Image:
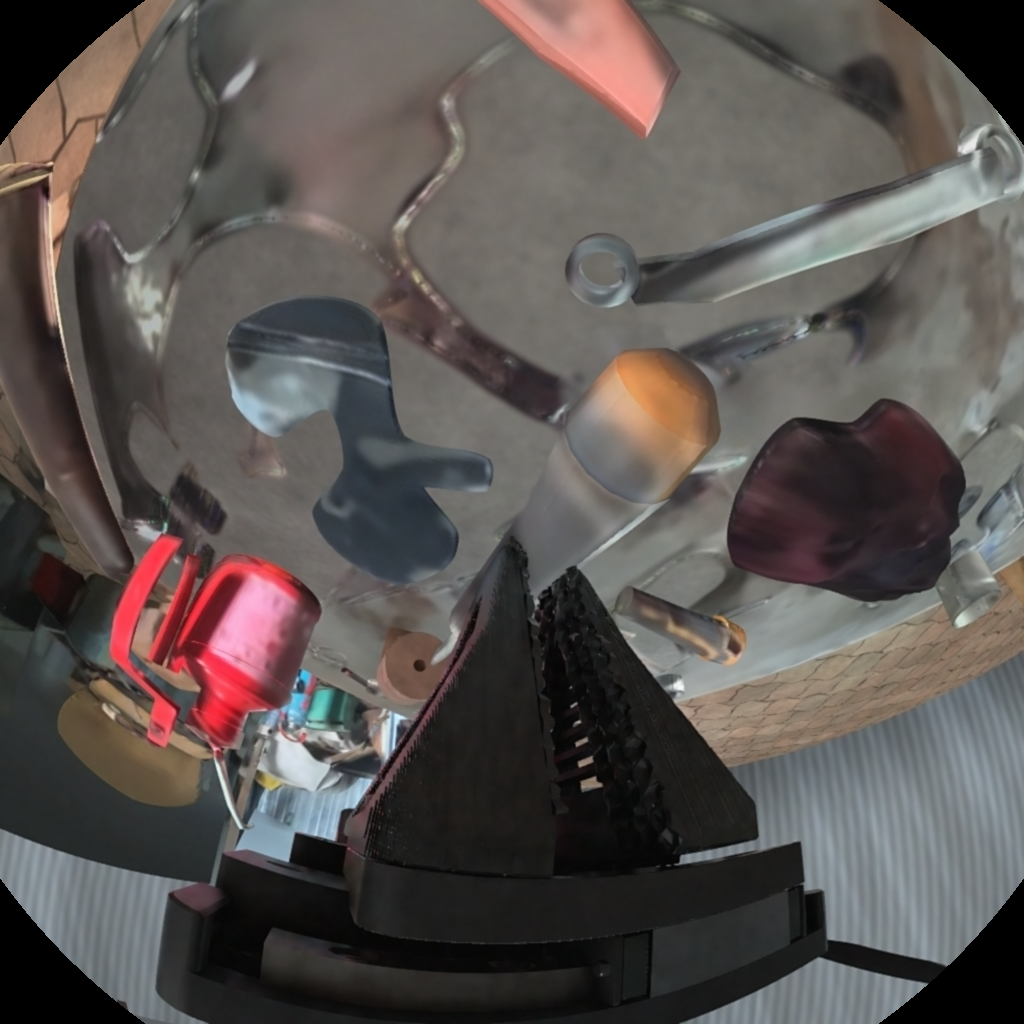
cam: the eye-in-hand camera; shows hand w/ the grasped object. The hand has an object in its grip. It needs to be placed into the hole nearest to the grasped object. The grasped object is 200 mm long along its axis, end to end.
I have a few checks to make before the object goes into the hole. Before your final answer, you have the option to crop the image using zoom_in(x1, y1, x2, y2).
zoom_in(380, 620, 480, 720)
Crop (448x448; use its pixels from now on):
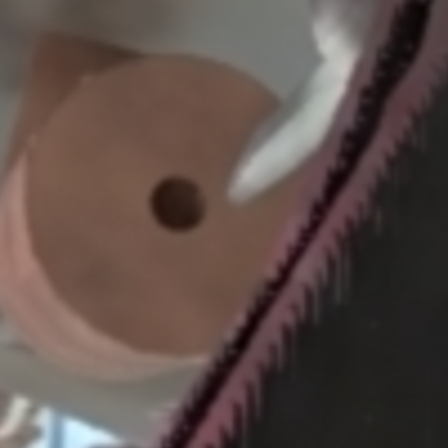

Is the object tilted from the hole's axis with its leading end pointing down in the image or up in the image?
Down

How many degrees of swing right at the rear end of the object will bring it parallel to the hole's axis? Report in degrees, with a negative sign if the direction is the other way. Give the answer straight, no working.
-0.6

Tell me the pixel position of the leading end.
(236, 193)

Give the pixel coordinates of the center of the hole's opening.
(178, 204)

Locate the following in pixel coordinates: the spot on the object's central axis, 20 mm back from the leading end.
(274, 154)

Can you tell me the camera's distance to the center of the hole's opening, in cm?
25.8 cm

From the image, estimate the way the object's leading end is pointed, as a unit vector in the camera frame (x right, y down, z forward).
[-0.37, 0.52, 0.76]

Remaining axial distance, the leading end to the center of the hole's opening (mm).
Hard to tell from nearly end-on: roughly 7 to 34 mm. A look from the side would settle it.

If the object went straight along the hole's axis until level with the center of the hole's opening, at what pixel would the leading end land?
(206, 213)
